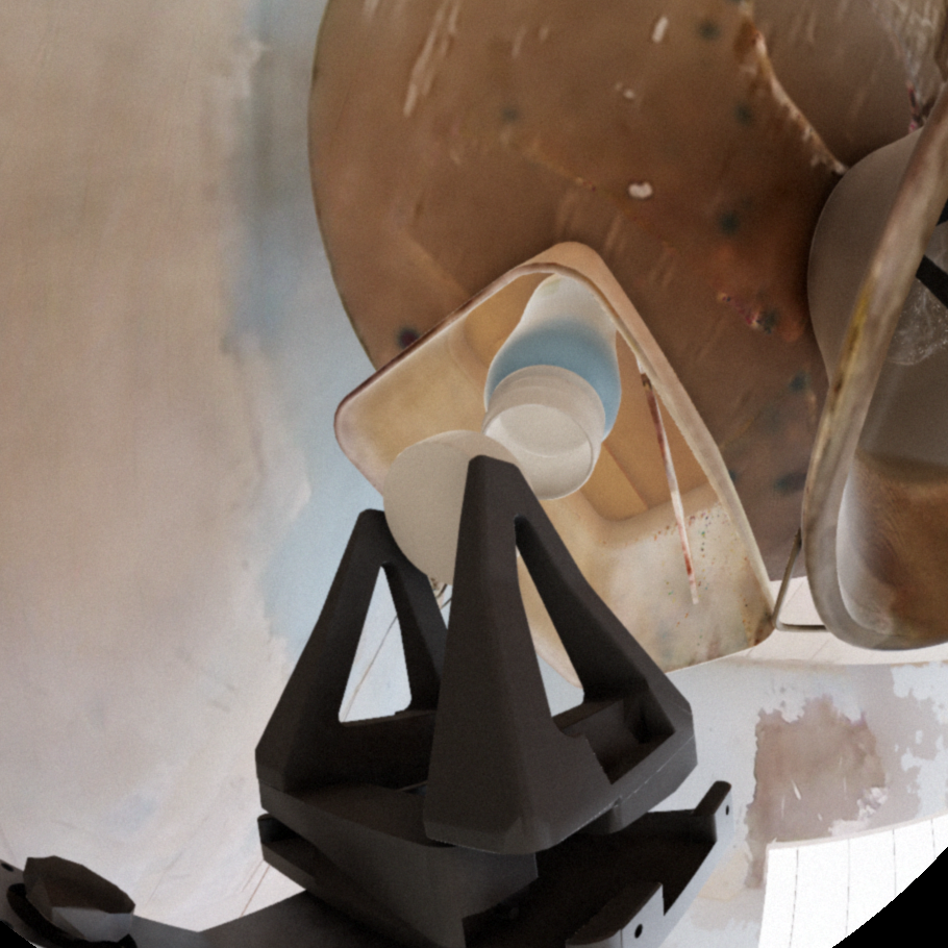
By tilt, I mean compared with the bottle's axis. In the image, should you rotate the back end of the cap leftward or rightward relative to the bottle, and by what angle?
Rightward, 19°

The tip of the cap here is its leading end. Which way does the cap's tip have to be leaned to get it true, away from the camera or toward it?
Toward

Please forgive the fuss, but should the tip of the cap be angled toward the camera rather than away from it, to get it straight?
Yes

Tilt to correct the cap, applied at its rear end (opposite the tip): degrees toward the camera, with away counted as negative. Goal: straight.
-11°

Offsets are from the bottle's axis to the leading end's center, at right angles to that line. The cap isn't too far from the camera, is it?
Yes, it is.

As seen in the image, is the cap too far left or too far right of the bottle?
Too far left

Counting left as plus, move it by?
-13.3 mm
